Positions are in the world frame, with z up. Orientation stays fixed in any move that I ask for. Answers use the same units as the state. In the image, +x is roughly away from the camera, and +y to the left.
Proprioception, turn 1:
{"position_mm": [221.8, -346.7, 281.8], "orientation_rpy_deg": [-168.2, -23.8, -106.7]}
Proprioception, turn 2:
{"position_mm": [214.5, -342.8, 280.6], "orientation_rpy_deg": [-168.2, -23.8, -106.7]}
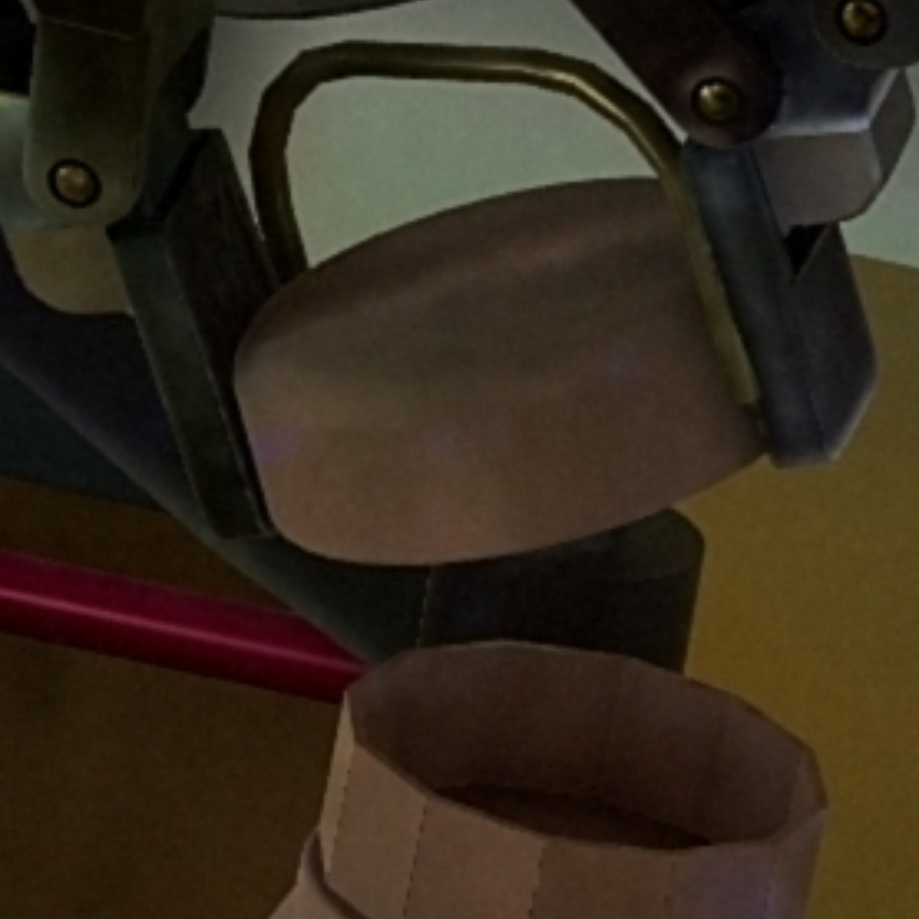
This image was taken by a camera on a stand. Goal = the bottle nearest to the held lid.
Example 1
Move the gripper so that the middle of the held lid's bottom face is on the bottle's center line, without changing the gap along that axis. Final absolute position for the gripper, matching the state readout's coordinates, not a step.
[217.3, -353.6, 280.6]
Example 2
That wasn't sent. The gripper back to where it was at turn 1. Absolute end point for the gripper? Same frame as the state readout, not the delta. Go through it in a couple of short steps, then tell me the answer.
Now at [214.5, -342.8, 280.6]
Move by [7.3, -3.9, 1.2]
x: 214.5 + 7.3 = 221.8
y: -342.8 - 3.9 = -346.7
z: 280.6 + 1.2 = 281.8
Answer: [221.8, -346.7, 281.8]
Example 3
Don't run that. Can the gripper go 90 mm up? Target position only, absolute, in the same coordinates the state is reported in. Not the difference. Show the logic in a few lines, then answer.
Now at [214.5, -342.8, 280.6]
Move by [0.0, 0.0, 90.0]
x: 214.5 + 0.0 = 214.5
y: -342.8 + 0.0 = -342.8
z: 280.6 + 90.0 = 370.6
Answer: [214.5, -342.8, 370.6]
